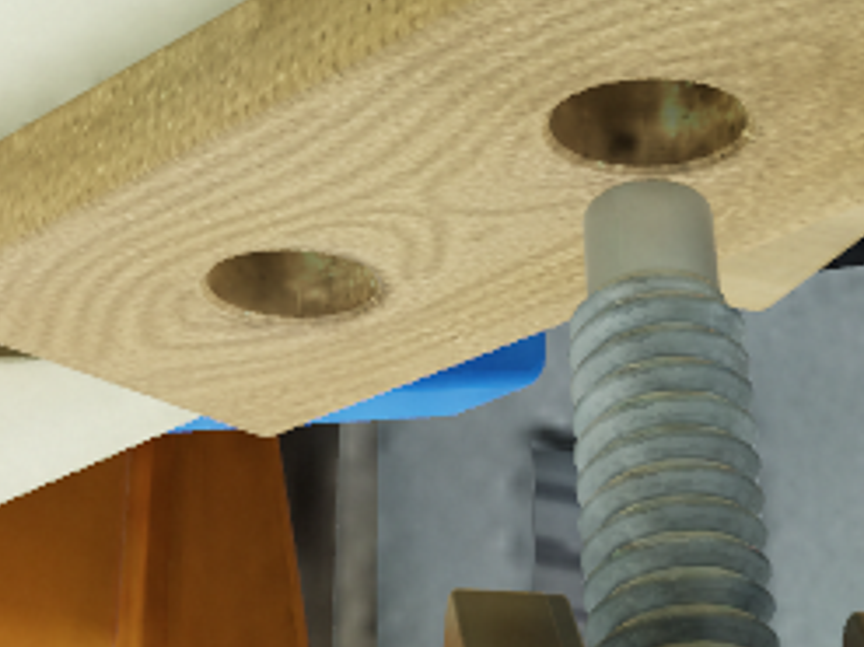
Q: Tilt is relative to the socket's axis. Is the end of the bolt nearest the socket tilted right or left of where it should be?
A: left

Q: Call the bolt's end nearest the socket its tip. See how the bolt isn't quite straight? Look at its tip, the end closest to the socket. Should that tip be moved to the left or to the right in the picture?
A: Right

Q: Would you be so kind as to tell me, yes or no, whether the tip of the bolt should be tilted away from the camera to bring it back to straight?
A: No

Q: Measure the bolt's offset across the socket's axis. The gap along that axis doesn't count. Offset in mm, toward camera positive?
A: 1.8 mm
